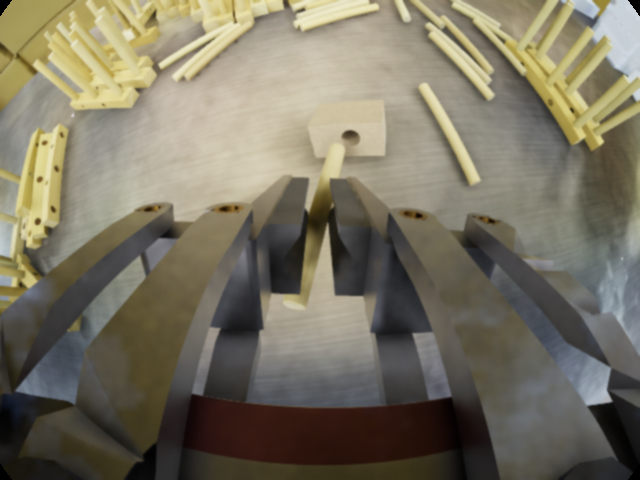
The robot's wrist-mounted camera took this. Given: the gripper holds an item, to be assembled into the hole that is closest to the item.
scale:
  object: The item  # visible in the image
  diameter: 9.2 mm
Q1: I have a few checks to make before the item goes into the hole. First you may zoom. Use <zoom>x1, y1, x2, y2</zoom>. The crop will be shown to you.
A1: <zoom>300, 90, 400, 190</zoom>
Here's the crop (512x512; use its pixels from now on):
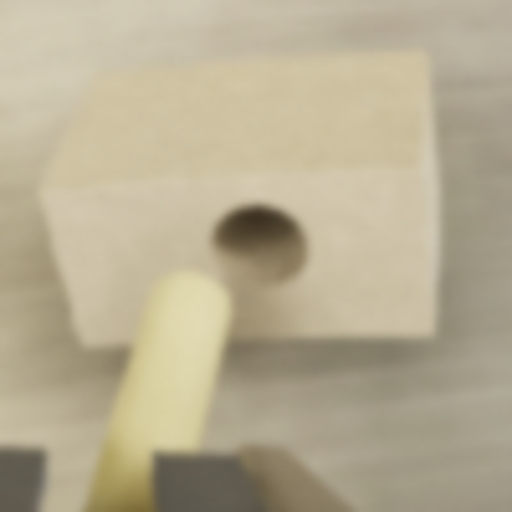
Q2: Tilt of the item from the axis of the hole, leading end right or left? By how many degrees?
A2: 0 degrees
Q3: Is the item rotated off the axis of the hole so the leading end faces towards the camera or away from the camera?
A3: Towards
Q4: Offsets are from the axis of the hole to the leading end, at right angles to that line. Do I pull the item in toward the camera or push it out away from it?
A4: Pull it in toward the camera, 3.6 mm.
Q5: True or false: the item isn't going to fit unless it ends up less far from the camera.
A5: True
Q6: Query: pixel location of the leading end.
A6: (191, 302)
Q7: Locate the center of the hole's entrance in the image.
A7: (260, 246)
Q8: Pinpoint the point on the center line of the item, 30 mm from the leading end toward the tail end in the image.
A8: (139, 489)
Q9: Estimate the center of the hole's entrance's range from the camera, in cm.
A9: 16.3 cm
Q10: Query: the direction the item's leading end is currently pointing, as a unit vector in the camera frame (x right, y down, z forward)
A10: [0.21, -0.83, 0.52]
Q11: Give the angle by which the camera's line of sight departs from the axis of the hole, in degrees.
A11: 33 degrees
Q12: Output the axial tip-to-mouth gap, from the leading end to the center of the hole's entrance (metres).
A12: 0.0094 m
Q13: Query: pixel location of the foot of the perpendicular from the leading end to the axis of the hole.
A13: (250, 290)
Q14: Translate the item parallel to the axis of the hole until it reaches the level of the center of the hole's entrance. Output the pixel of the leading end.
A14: (203, 258)
